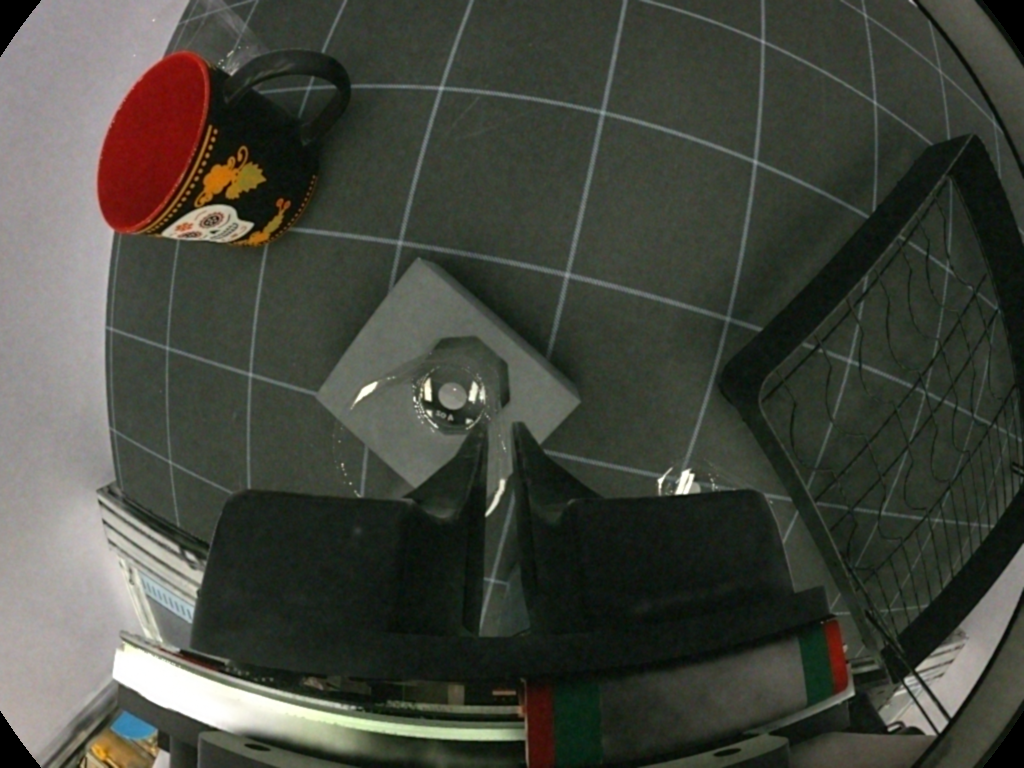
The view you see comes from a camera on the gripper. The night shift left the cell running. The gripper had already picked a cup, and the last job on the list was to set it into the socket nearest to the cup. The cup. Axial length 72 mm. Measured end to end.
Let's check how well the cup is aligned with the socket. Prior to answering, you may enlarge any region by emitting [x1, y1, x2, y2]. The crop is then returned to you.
[360, 300, 560, 500]
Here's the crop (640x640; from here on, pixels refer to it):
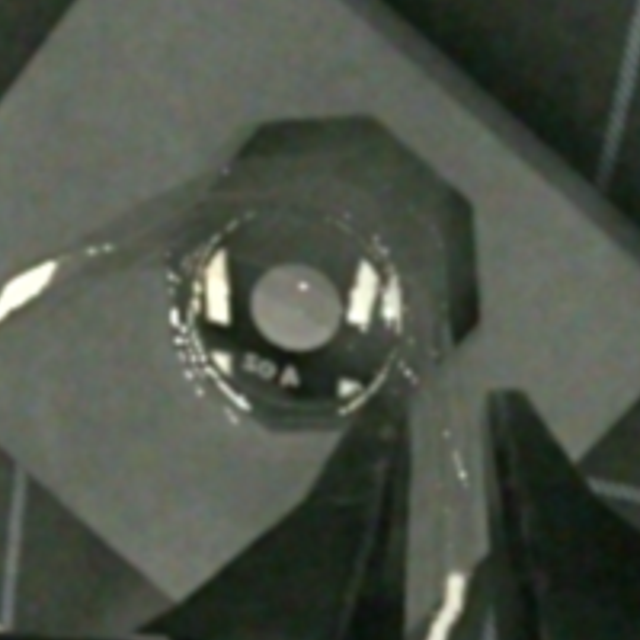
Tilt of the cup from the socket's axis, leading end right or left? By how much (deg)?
1° left
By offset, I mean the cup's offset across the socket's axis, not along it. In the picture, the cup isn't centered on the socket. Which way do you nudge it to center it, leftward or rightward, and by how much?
Rightward, 0.8 mm
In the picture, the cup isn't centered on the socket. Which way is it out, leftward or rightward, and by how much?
Leftward, 0.8 mm
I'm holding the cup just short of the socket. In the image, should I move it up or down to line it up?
up
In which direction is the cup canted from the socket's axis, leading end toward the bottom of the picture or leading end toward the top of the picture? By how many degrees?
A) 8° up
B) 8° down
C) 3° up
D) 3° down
A
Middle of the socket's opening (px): (317, 278)
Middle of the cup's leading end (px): (305, 292)
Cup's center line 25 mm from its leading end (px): (270, 355)
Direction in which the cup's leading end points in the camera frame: [0.07, -0.33, 0.94]
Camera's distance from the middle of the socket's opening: 21.5 cm
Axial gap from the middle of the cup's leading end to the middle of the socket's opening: 5.9 mm
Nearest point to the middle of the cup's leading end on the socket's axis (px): (310, 286)
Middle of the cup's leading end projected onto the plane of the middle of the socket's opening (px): (313, 285)
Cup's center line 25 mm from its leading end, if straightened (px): (266, 330)
